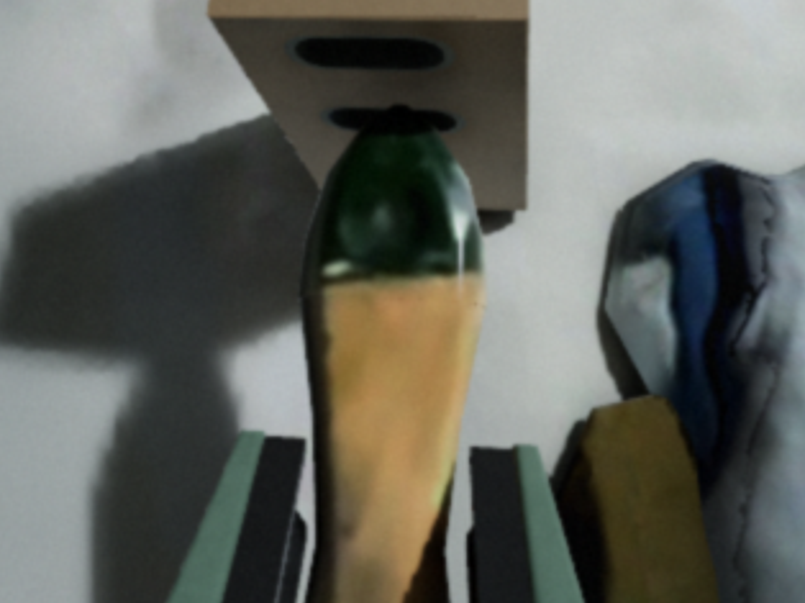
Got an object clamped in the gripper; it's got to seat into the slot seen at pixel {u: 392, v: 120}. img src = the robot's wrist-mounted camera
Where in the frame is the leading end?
(400, 107)
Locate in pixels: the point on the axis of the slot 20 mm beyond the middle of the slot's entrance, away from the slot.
(385, 203)
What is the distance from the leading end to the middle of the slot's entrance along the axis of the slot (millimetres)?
4 mm
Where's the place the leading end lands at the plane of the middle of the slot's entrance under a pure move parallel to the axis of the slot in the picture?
(401, 89)
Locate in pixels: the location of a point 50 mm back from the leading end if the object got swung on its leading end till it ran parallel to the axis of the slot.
(382, 351)
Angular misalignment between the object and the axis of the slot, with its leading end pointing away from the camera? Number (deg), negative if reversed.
-1
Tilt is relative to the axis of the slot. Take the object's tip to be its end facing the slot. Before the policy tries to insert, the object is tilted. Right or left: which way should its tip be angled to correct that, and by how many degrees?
Right, 2 degrees
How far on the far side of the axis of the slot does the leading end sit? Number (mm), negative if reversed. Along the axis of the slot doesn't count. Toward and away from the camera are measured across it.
-20
